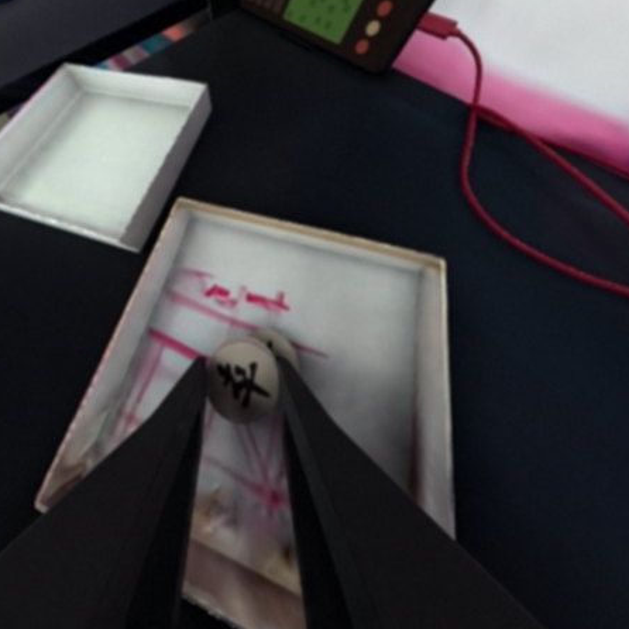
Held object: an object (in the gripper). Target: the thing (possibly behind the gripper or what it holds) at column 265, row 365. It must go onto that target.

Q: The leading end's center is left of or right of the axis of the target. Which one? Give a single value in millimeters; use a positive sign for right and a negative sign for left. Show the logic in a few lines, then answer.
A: Leading end at (242, 371), target at (265, 365)
Gap along the axis ≈ 4.9 mm
Pushed straight on, it lands at (243, 371)
Its miss has a component of 22.1 px left
Scale that way ≈ 2.5 px/mm
Offset = 22.1 / 2.5 = 8.8 mm
Answer: -8.8

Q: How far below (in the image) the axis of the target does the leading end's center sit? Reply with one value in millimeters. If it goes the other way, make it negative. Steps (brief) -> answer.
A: Leading end at (242, 371), target at (265, 365)
Gap along the axis ≈ 4.9 mm
Pushed straight on, it lands at (243, 371)
Its miss has a component of 6.3 px down in the image
Scale that way ≈ 2.88 px/mm
Offset = 6.3 / 2.88 = 2.2 mm
Answer: 2.2

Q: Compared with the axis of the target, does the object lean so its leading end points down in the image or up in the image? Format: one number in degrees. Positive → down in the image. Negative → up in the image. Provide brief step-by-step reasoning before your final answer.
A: Leading end at (242, 371)
10 mm back along its center line: (242, 382)
If it were straight, that would be at (240, 372)
The difference has a component of 10.4 px down in the image
At about 3.32 px/mm, that's 10.4 / 3.32 = 3.1 mm
Its rear end leans asin(3.1 / 10) = 18° that way, so its leading end points up in the image
Answer: -18

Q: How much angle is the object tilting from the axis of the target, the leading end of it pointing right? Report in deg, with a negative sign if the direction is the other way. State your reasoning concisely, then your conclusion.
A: Leading end at (242, 371)
10 mm back along its center line: (242, 382)
If it were straight, that would be at (240, 372)
The difference has a component of 1.7 px right
At about 2.84 px/mm, that's 1.7 / 2.84 = 0.6 mm
Its rear end leans asin(0.6 / 10) = 3° that way, so its leading end points left
Answer: -3
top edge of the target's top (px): (263, 329)
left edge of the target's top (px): (232, 365)
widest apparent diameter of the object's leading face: 75 px
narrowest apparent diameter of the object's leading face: 68 px
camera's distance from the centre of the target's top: 12.7 cm
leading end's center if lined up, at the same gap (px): (265, 365)
